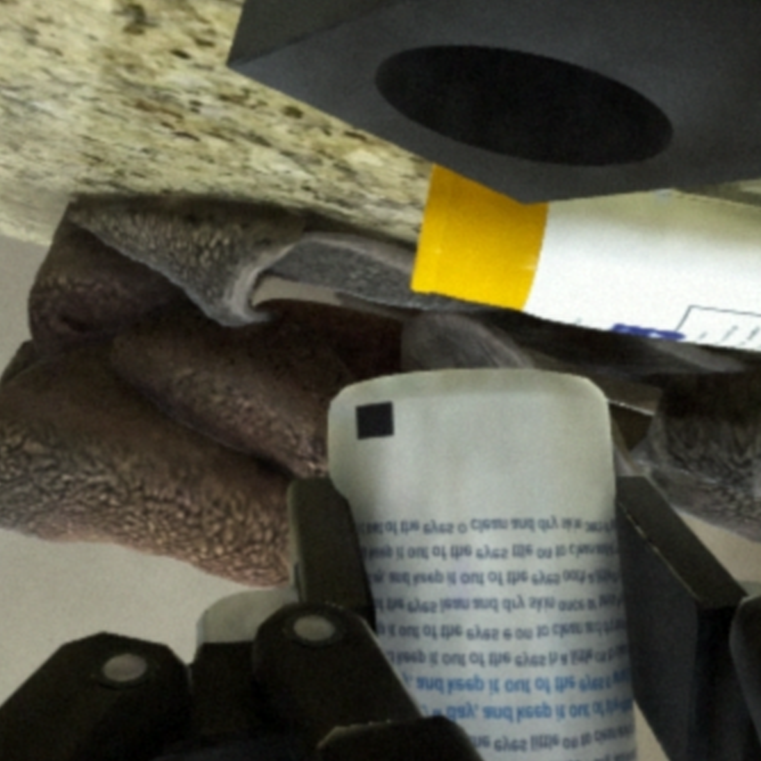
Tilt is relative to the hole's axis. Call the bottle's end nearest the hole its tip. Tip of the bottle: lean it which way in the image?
Right
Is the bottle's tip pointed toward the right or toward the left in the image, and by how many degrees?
Toward the left, 17°
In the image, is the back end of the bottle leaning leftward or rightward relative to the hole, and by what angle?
Rightward, 17°
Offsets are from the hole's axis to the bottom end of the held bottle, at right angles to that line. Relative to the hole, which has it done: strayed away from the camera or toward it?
away
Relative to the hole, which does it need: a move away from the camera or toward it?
toward
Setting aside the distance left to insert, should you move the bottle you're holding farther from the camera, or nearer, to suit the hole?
Nearer
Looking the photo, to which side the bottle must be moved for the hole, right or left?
Left
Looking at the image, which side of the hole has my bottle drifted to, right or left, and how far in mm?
Right, 2 mm
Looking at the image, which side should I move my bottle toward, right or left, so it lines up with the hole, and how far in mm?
Left, 2 mm
